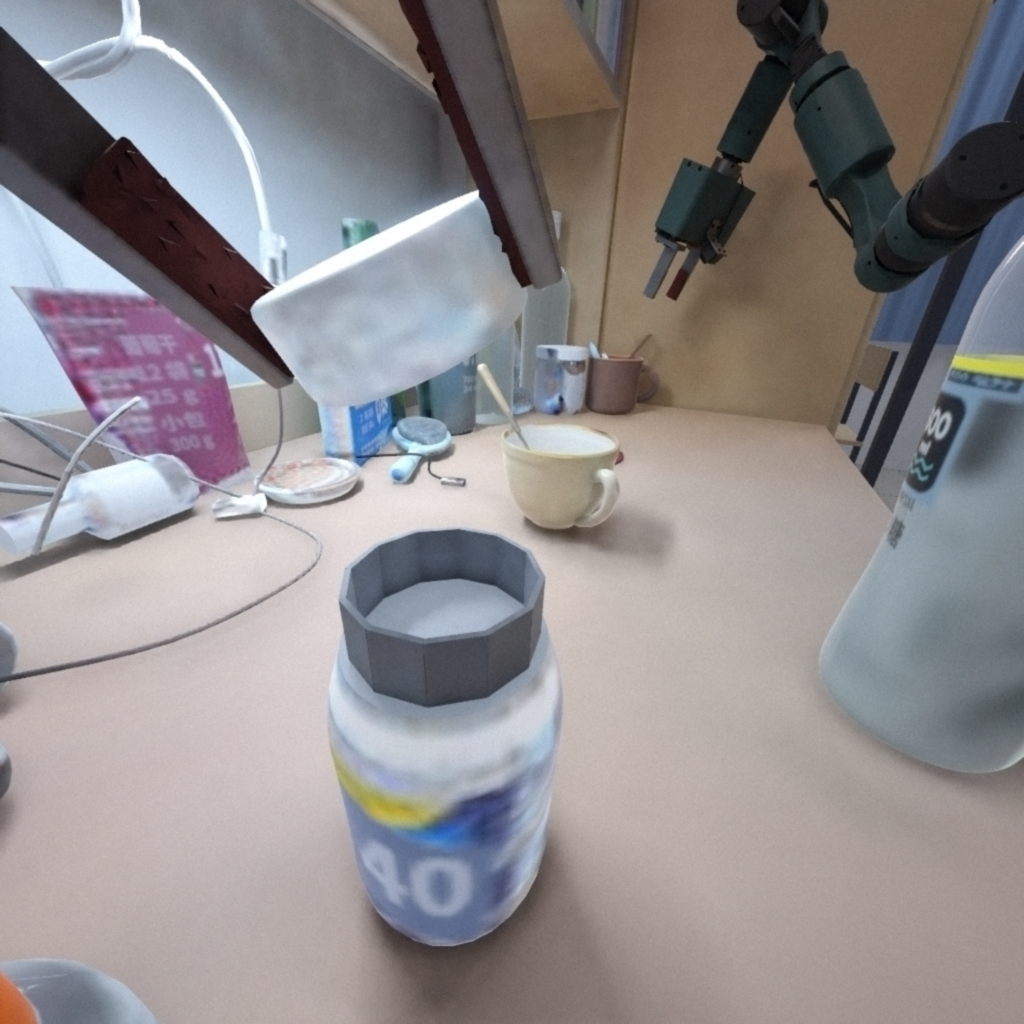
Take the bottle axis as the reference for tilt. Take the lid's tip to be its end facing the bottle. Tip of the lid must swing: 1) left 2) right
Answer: 1
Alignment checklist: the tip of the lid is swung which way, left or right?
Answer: right
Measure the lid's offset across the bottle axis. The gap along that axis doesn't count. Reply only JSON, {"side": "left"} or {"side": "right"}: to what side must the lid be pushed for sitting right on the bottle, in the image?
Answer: {"side": "right"}
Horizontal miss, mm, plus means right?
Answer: -3.1 mm
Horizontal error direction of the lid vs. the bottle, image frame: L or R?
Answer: L
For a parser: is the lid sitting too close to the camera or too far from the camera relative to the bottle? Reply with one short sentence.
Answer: It is too far from the camera.
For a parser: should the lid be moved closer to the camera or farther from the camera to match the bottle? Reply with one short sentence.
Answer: It should be moved closer to the camera.
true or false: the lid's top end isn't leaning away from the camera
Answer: true
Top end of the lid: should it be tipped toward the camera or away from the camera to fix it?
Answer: away
